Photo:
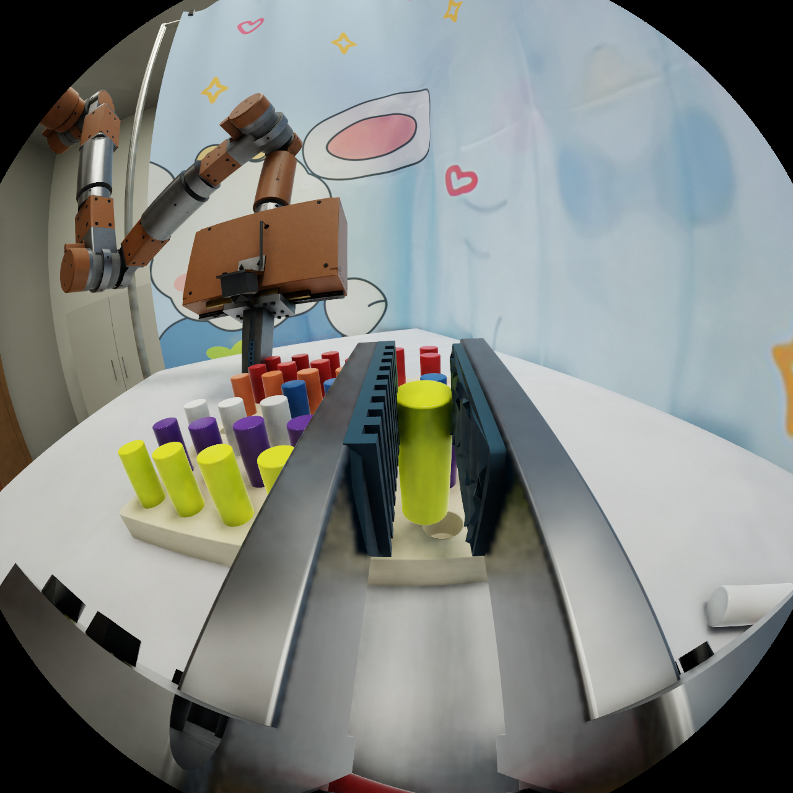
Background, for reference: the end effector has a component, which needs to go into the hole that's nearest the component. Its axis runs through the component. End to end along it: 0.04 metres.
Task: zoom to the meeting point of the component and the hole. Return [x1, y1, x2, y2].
[290, 330, 610, 650]
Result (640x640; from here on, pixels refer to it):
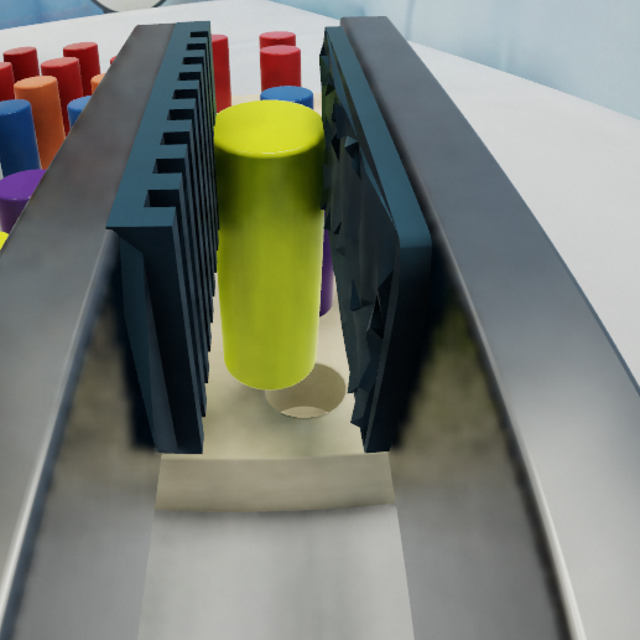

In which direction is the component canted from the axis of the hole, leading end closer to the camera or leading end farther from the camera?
Farther

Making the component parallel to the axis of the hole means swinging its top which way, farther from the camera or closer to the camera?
Farther

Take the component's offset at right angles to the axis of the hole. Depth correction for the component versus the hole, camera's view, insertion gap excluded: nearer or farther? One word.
farther

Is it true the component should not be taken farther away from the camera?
No
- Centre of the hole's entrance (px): (305,387)
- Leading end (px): (270,356)
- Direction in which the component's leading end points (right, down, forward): [0.06, 0.88, 0.46]
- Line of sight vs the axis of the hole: 46.1°
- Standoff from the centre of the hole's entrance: 1.2 cm
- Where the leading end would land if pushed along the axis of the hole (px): (271,408)
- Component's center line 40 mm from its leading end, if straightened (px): (263,109)
